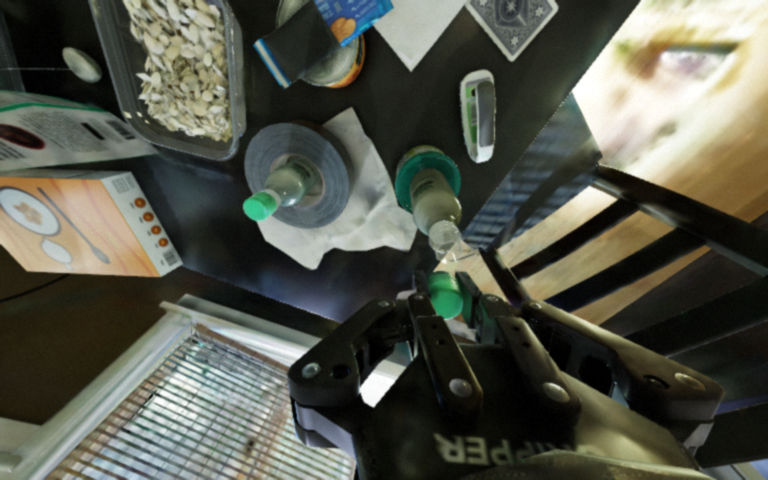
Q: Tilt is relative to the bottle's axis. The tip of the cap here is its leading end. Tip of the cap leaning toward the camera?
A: No

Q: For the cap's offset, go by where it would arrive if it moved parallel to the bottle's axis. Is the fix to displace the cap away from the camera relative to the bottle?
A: No

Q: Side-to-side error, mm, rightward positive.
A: -12.8 mm

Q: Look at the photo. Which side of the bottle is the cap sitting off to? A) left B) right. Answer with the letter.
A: A

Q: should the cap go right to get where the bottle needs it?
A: yes
